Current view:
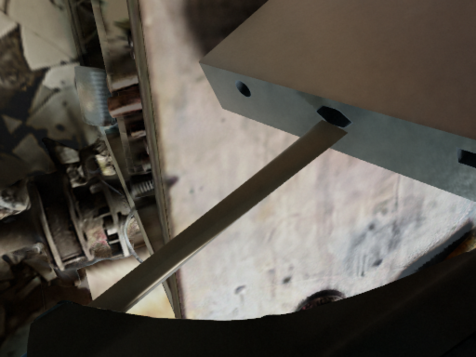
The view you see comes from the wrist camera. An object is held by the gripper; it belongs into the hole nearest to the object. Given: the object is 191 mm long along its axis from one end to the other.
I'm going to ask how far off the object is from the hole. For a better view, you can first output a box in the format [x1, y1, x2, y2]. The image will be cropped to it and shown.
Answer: [240, 90, 410, 260]
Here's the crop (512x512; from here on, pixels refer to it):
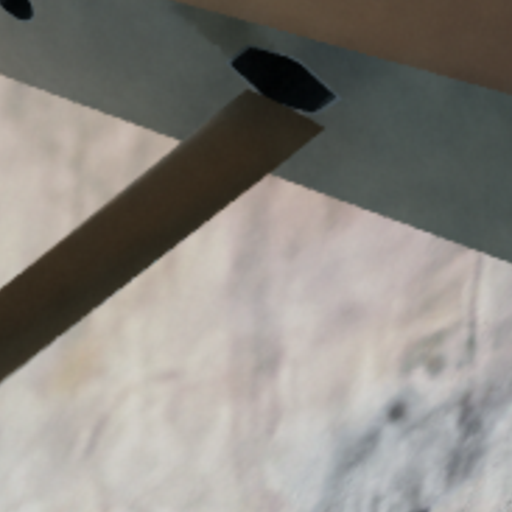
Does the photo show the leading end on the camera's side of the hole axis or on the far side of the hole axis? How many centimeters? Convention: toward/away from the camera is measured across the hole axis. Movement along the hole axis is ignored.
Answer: 0.01 cm to the far side
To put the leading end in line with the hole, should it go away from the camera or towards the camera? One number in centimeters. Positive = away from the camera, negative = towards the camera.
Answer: -0.01
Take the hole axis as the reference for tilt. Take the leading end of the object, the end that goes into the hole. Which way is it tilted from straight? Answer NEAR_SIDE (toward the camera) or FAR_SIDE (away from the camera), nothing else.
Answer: NEAR_SIDE
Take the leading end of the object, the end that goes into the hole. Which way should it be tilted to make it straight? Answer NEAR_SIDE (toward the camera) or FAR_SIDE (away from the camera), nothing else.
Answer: FAR_SIDE
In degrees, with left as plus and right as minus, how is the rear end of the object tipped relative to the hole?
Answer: +7°
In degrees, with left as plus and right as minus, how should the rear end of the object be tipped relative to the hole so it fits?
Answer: -7°
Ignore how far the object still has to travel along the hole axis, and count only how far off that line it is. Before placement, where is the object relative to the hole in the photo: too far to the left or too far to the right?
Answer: It's too far to the right.
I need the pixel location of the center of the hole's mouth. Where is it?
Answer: [281, 80]
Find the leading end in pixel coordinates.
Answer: [285, 108]
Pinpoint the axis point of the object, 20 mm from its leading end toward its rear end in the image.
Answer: [156, 211]
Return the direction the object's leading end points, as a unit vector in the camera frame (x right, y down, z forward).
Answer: [0.77, -0.60, 0.22]
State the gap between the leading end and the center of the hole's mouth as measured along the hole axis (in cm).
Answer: 0.23
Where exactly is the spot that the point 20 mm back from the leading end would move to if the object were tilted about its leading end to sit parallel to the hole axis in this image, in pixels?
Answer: [176, 224]
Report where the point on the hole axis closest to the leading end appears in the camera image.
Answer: [269, 93]
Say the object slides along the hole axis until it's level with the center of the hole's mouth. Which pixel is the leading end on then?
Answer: [297, 94]
